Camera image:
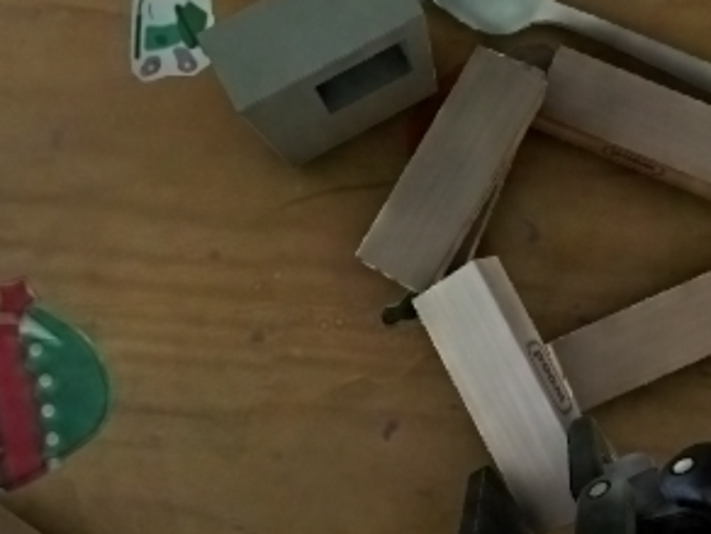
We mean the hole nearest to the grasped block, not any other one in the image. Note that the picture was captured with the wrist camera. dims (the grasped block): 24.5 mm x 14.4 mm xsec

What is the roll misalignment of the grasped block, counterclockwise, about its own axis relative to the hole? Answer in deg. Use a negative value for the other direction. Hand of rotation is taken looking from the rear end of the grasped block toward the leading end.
31
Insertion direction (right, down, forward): [-0.48, -0.87, 0.06]
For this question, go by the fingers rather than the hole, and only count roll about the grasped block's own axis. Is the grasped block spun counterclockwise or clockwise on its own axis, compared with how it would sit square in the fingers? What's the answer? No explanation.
Counterclockwise
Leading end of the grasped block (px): (453, 277)
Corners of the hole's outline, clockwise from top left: (313, 87), (405, 38), (413, 70), (330, 114)
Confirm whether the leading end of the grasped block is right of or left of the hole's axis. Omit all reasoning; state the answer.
Left
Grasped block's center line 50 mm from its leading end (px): (535, 432)
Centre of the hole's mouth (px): (366, 78)
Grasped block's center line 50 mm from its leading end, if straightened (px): (537, 431)
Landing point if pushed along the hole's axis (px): (347, 83)
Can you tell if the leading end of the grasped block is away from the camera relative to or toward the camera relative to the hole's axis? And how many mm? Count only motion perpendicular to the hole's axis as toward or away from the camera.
Toward, 3 mm
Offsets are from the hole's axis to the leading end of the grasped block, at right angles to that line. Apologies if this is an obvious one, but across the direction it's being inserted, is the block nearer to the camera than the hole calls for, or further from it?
nearer
